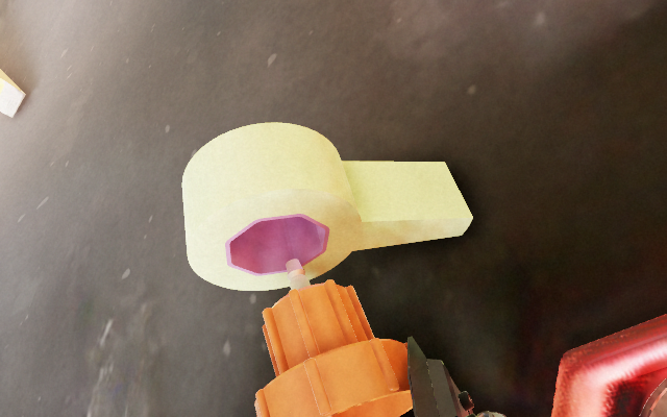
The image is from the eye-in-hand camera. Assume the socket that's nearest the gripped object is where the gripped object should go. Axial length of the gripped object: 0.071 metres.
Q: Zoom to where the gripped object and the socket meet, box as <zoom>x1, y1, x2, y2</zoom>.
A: <zoom>120, 117, 420, 417</zoom>
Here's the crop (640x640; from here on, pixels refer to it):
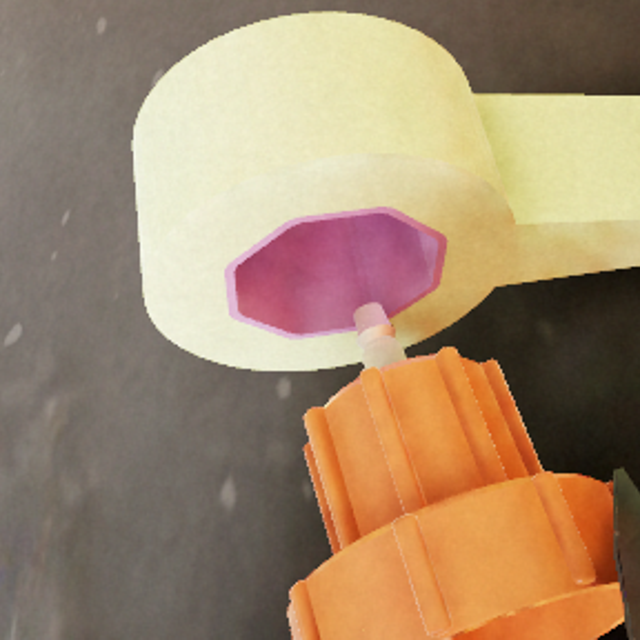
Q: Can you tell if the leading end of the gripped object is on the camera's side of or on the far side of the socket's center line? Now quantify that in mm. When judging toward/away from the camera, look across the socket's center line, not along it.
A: 7.4 mm to the far side
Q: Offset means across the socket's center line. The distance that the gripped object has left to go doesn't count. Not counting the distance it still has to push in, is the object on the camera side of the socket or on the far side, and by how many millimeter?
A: On the far side, 7.4 mm.
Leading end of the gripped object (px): (367, 311)
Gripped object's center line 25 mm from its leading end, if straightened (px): (391, 420)
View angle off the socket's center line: 57.2°
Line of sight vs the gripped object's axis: 61.4°
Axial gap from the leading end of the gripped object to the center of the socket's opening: 4.8 mm
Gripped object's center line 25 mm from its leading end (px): (405, 418)
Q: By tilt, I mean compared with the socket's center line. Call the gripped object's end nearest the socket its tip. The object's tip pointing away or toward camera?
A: toward
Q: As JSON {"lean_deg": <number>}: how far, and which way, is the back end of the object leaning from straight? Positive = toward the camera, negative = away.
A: {"lean_deg": -1.9}
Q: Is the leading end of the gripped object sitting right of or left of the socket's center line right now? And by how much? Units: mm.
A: 4.5 mm right
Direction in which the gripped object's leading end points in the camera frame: [-0.34, -0.77, 0.54]
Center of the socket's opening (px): (337, 277)
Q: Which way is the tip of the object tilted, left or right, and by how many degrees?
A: Left, 6.0 degrees
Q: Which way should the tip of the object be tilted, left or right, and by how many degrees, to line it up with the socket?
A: Right, 6.0 degrees
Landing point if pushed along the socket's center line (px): (363, 291)
